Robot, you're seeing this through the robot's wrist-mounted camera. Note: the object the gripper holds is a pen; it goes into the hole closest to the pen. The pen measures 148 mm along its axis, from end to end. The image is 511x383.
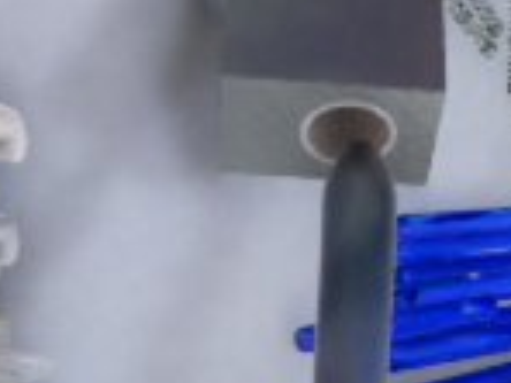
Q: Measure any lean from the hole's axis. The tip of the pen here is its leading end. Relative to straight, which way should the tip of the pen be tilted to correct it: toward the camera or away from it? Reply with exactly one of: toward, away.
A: toward
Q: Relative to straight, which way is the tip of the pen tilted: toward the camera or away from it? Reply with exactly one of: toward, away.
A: away
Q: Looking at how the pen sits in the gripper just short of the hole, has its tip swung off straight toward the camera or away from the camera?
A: Its tip has swung 6° away from the camera.
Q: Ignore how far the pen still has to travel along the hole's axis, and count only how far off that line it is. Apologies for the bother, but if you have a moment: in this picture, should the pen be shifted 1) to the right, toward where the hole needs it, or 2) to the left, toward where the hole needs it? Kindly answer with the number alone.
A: 2
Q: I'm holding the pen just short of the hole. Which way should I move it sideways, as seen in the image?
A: Left.
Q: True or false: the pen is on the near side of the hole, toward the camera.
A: True
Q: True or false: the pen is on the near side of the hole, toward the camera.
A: True
